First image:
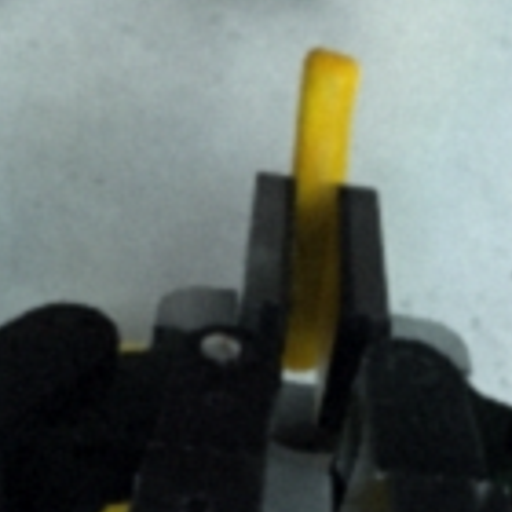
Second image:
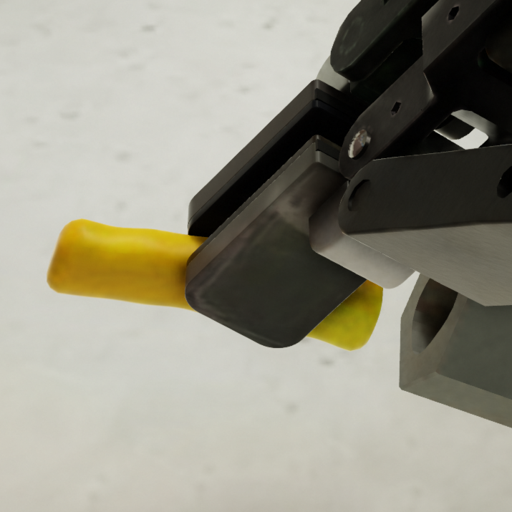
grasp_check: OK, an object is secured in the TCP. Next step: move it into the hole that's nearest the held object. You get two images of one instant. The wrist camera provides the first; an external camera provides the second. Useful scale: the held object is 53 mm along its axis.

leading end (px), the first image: (287, 364)
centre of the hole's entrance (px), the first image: (304, 422)
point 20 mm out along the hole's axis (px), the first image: (327, 319)
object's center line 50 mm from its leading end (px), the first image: (332, 71)
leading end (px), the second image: (377, 313)
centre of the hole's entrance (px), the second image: (436, 300)
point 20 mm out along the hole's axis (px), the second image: (324, 261)
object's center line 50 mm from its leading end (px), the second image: (72, 255)
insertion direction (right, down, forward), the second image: [0.90, 0.33, 0.28]
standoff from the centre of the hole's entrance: 9 mm
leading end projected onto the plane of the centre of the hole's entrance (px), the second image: (429, 331)
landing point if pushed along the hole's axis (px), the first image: (277, 409)

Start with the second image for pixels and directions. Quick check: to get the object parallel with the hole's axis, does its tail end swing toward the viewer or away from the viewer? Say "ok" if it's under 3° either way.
toward

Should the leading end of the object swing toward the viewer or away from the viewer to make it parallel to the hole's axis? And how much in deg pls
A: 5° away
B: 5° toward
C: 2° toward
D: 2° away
A

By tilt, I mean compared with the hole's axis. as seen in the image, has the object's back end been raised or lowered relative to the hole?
it's been lowered.

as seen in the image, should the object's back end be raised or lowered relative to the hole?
it should be raised.

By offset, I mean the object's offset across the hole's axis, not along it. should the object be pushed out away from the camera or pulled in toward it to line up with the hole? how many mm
pushed out away from the camera, 2 mm

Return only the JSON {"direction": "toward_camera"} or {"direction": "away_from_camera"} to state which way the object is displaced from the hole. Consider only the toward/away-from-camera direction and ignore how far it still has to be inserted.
{"direction": "toward_camera"}

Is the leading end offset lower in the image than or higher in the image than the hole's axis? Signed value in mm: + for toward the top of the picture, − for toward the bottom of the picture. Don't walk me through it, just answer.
-5

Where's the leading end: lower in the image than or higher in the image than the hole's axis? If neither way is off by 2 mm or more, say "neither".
lower

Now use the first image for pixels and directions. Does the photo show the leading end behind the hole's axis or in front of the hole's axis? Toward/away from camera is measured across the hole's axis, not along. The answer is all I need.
behind

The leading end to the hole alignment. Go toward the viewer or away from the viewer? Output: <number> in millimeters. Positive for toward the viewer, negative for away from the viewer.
2
